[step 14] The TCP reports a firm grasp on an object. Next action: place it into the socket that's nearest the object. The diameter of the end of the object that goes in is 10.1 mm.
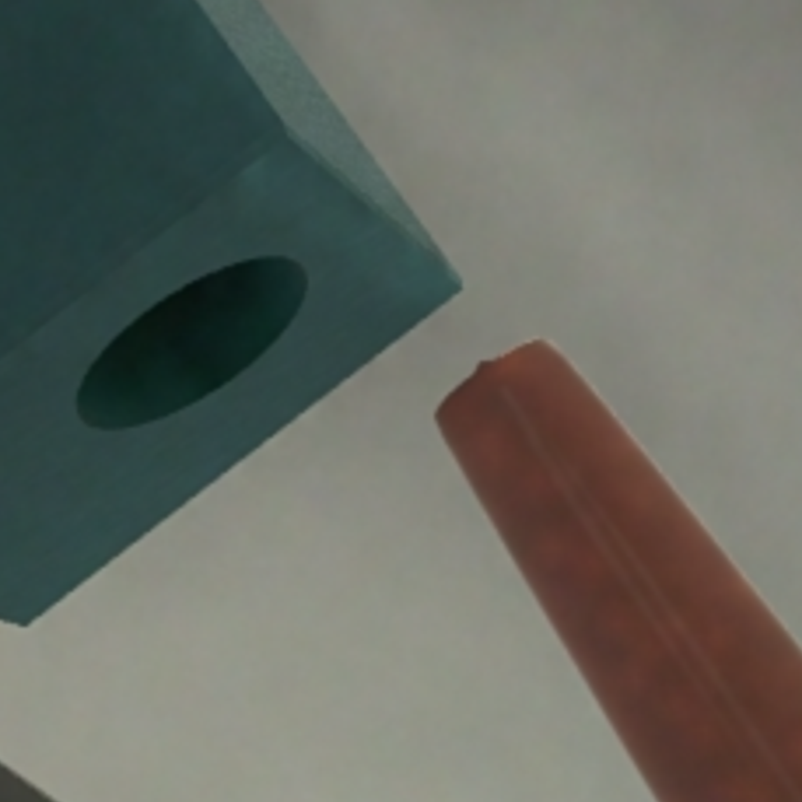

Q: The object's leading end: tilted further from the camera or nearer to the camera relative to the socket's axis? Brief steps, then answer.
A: If it were straight, the object would be seen about 71° from end-on
It's seen about 79° from end-on
Its tail end leans 79 - 71 = 8° further from the camera, so its leading end points nearer to the camera
Answer: nearer
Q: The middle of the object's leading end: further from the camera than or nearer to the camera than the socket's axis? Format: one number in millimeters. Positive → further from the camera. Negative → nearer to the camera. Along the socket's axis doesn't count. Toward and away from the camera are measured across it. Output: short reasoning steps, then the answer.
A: Leading end at (479, 361), socket at (193, 344)
Gap along the axis ≈ 6.8 mm
Pushed straight in, it lands at (394, 243)
Its miss has a component of 31.5 px further from the camera
Scale that way ≈ 8.91 px/mm
Offset = 31.5 / 8.91 = 3.5 mm
Answer: 3.5
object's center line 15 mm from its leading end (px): (677, 649)
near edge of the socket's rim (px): (157, 302)
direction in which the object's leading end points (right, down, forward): [-0.56, -0.79, 0.24]
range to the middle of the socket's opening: 11.6 cm
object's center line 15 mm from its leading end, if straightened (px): (678, 638)
